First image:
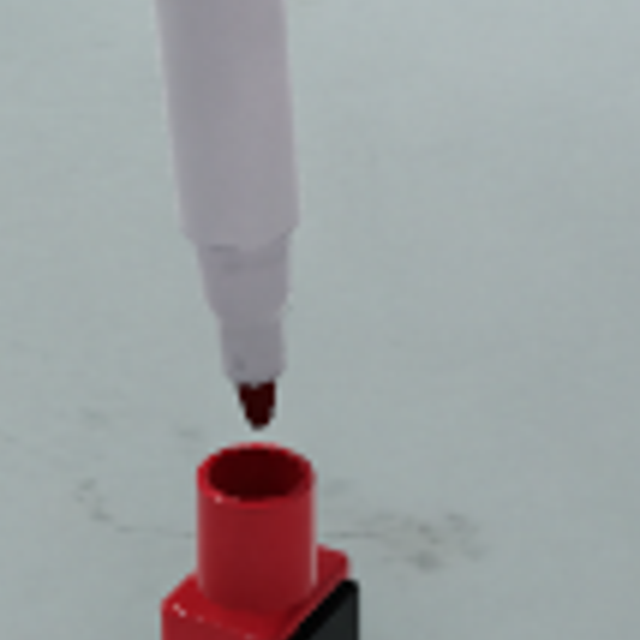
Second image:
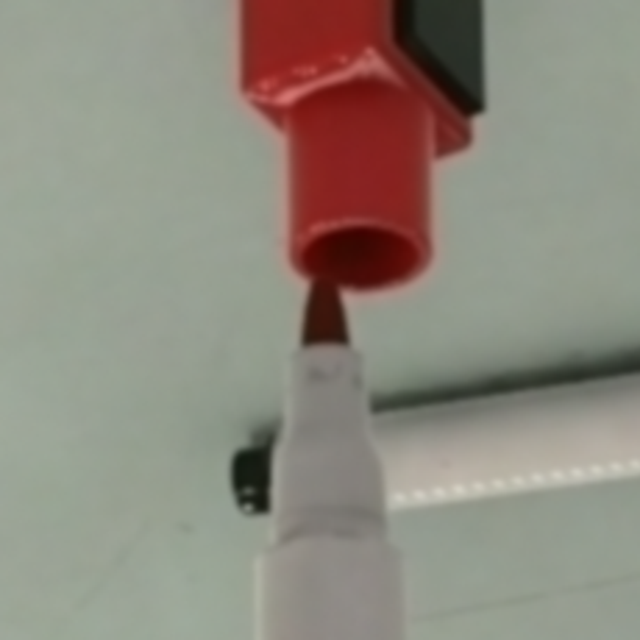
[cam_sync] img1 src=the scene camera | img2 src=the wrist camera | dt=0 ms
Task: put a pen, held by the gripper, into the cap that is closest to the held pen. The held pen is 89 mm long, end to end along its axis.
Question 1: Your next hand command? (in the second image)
Tilt the pen's rear end 5 degrees closer to the camera, pivoting on its leading end. Shift the pen 2.3 mm right and 1.8 mm farther from the camera. Then guide it straight in.

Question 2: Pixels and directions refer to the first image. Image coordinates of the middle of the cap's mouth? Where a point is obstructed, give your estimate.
(255, 474)

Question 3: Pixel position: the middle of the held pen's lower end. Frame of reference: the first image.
(259, 424)

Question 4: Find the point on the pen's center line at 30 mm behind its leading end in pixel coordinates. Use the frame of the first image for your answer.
(226, 71)

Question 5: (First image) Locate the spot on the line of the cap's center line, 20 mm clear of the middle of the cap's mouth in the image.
(251, 240)

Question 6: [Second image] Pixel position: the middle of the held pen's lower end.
(323, 280)

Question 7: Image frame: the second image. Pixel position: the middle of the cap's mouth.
(360, 257)

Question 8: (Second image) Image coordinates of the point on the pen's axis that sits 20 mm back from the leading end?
(332, 588)

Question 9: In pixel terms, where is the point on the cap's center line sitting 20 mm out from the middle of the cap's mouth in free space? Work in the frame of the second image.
(365, 549)

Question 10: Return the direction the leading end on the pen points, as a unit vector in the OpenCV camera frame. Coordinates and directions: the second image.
[-0.03, -0.97, 0.22]

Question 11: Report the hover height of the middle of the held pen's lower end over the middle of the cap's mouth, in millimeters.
2.7 mm

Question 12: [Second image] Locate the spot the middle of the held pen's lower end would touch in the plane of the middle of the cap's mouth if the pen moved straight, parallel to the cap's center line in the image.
(323, 242)

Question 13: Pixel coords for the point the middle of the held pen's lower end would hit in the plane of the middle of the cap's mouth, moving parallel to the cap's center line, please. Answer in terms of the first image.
(260, 453)

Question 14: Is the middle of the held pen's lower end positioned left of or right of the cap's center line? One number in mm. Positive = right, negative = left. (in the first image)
+0.4

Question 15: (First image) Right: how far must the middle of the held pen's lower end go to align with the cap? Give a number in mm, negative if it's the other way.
-0.4

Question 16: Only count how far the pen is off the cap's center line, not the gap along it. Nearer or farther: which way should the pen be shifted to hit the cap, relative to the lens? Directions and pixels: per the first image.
Nearer

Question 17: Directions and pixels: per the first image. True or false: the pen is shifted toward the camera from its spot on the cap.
False
